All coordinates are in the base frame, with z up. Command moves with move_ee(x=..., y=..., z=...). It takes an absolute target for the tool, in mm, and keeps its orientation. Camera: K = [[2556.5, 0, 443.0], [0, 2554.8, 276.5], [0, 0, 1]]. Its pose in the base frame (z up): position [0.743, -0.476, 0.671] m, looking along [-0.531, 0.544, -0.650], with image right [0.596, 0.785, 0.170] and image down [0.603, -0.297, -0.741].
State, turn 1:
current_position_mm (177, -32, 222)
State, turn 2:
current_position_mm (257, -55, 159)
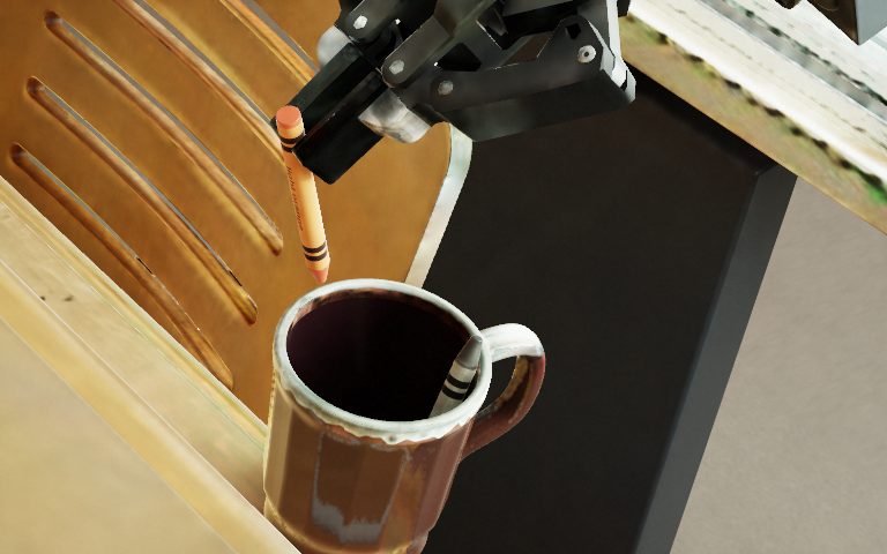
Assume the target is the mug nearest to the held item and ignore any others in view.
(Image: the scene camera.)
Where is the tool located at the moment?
(257, -55, 159)
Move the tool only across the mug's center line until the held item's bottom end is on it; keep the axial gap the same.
move_ee(x=290, y=-51, z=159)
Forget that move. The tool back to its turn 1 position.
move_ee(x=177, y=-32, z=222)
